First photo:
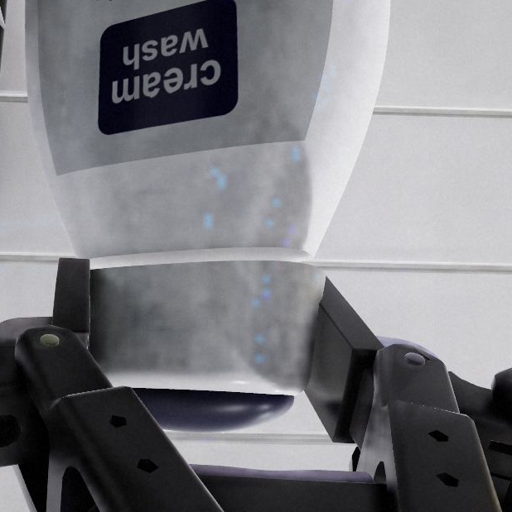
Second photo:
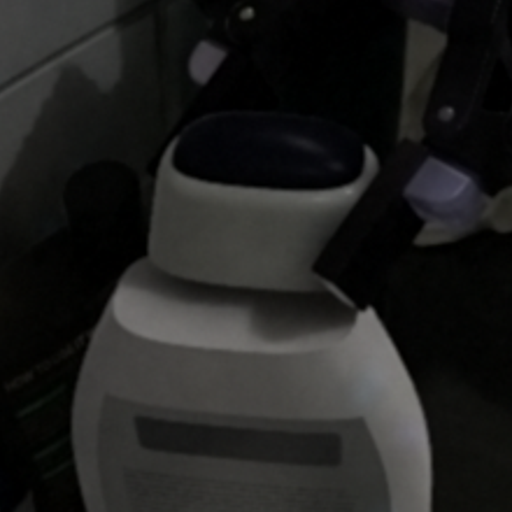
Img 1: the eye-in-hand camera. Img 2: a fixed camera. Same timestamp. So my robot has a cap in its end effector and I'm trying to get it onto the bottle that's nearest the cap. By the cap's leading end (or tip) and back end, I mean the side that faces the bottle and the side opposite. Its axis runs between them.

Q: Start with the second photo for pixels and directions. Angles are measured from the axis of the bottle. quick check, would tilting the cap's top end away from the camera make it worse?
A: yes
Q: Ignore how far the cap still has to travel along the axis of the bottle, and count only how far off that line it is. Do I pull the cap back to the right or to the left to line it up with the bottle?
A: left
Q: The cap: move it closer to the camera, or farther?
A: Closer
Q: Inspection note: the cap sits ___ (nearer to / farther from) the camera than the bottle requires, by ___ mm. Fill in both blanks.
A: Farther from, 12 mm
